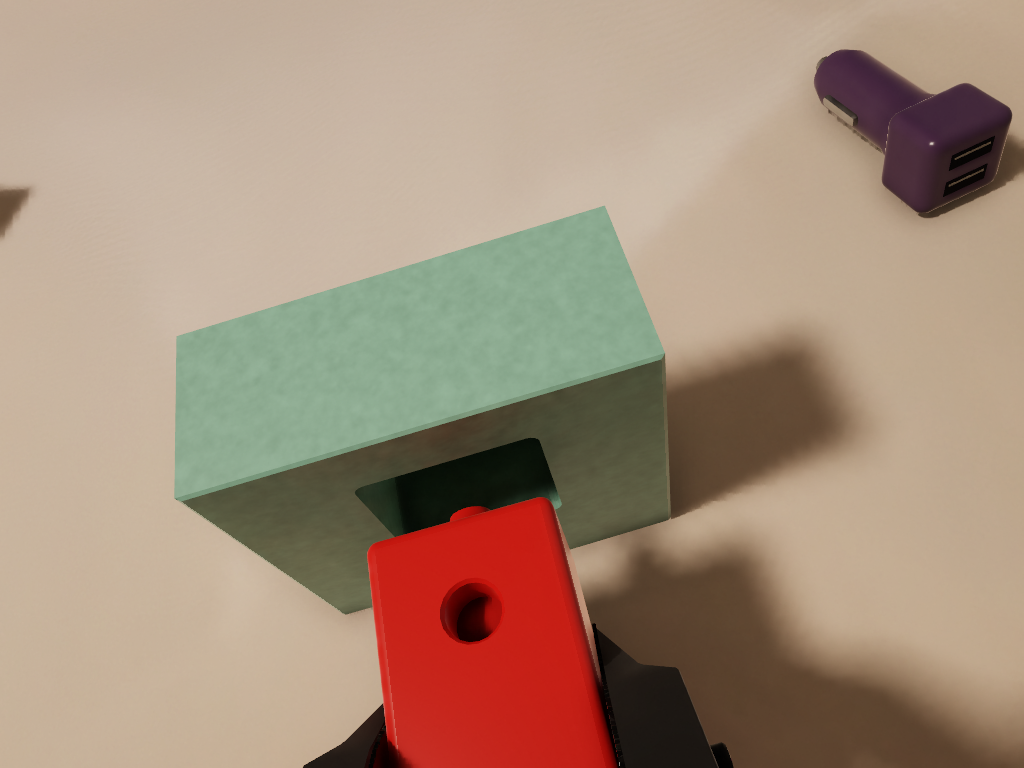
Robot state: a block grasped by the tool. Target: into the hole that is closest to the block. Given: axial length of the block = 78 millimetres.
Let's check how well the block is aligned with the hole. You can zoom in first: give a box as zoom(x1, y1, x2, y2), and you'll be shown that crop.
zoom(210, 218, 760, 768)
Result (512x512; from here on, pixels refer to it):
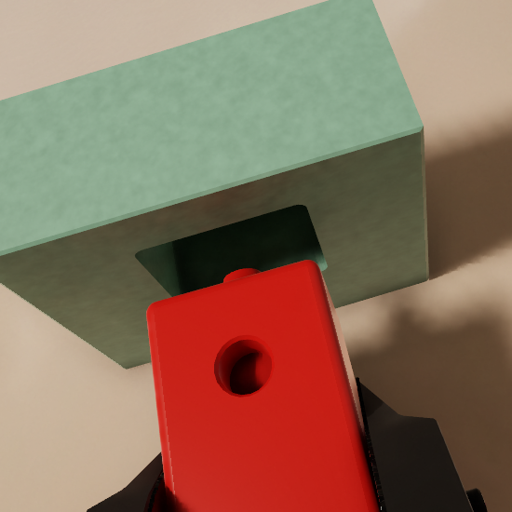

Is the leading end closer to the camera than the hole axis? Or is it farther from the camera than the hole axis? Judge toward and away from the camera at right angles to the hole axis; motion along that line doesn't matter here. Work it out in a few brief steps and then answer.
Leading end at (241, 273), hole at (239, 262)
Gap along the axis ≈ 4.0 mm
Pushed straight in, it lands at (238, 257)
Its miss has a component of 4.7 px closer to the camera
Scale that way ≈ 1.91 px/mm
Offset = 4.7 / 1.91 = 2.5 mm
=> closer

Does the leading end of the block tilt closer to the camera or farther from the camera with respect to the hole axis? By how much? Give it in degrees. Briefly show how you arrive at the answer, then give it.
Leading end at (241, 273)
30 mm back along its center line: (268, 411)
If it were straight, that would be at (270, 411)
The difference has a component of 0.7 px closer to the camera
At about 1.25 px/mm, that's 0.7 / 1.25 = 0.6 mm
Its rear end leans asin(0.6 / 30) = 1° that way, so its leading end points farther from the camera
=> 1° farther

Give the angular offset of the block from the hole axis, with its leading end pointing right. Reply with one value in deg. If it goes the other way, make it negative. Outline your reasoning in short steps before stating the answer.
Leading end at (241, 273)
30 mm back along its center line: (268, 411)
If it were straight, that would be at (270, 411)
The difference has a component of 2.3 px left
At about 5.1 px/mm, that's 2.3 / 5.1 = 0.5 mm
Its rear end leans asin(0.5 / 30) = 1° that way, so its leading end points right
=> +1

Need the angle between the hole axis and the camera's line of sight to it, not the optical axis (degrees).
65

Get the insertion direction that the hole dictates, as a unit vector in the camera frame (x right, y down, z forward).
[-0.22, -0.82, 0.53]
